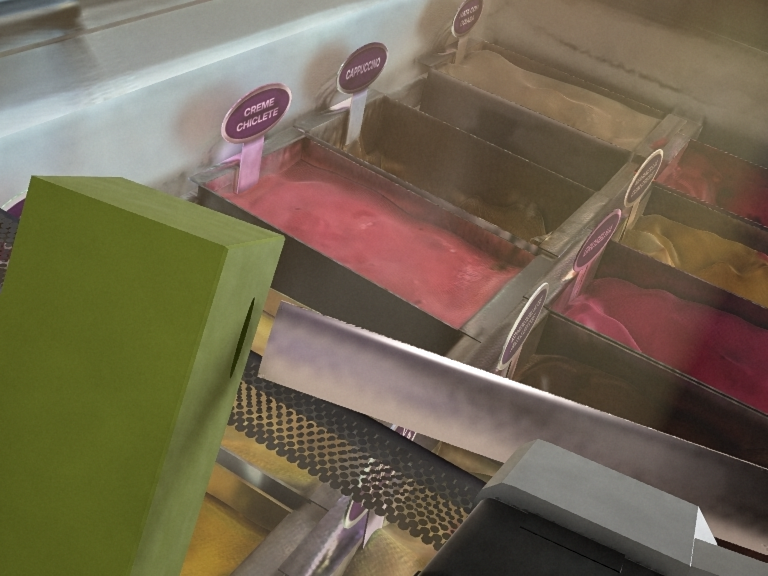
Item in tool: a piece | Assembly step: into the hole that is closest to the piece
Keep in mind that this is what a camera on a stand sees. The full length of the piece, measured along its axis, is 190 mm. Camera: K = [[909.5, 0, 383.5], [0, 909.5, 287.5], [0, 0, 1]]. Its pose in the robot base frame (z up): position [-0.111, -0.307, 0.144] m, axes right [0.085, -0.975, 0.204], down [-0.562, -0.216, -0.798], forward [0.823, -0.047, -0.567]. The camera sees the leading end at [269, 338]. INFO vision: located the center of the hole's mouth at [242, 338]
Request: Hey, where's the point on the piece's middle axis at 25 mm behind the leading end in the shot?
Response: [388, 380]

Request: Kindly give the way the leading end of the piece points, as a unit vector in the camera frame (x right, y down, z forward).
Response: [-0.94, -0.33, 0.04]

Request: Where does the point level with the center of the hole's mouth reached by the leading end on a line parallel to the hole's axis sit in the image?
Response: [250, 331]

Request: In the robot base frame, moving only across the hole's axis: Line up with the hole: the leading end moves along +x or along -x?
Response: -x

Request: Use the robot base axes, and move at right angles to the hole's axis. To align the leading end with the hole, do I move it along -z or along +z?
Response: +z

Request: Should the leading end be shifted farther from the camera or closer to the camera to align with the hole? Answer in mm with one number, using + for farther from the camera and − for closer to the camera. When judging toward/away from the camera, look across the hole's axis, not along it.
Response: -4.2

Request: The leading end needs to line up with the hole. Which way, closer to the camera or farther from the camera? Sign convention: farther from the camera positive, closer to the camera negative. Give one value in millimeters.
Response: -4.2

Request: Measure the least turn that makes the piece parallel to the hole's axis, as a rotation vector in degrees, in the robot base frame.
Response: [-3, 1, -5]

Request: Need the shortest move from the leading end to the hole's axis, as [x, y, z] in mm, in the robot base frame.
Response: [-4.3, 1.0, 1.3]

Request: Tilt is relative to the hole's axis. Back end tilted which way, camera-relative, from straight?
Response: Away from the camera.

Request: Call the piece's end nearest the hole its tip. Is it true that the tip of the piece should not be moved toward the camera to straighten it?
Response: Yes

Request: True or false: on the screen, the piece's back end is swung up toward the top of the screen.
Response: True
